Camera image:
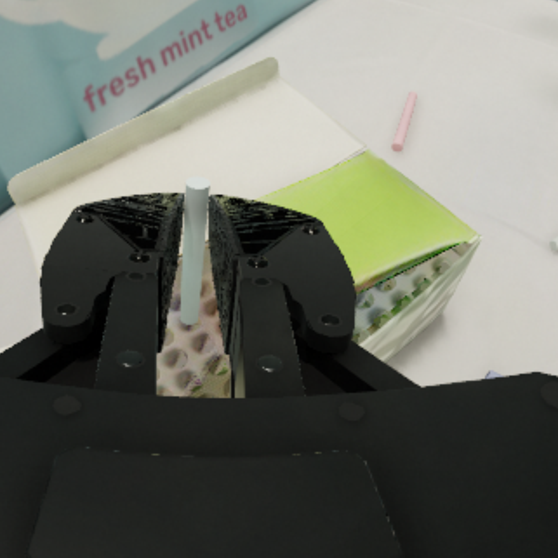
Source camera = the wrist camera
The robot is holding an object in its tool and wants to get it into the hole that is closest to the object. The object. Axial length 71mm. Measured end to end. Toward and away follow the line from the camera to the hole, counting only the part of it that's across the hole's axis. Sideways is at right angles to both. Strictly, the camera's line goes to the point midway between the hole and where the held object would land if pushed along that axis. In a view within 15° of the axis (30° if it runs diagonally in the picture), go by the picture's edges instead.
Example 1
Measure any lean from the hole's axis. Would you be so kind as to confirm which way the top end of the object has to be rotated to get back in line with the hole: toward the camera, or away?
Toward

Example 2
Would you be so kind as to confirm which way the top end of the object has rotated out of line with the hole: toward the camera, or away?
Away

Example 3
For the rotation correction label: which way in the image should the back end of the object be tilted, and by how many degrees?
Left, 18°

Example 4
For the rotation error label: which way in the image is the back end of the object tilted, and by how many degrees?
Right, 18°

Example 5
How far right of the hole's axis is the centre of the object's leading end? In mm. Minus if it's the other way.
0
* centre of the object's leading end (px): (189, 318)
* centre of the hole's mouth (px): (191, 322)
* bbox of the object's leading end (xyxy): [180, 312, 198, 325]
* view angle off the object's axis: 42 degrees
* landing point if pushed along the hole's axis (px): (191, 323)
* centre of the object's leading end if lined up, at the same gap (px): (189, 318)
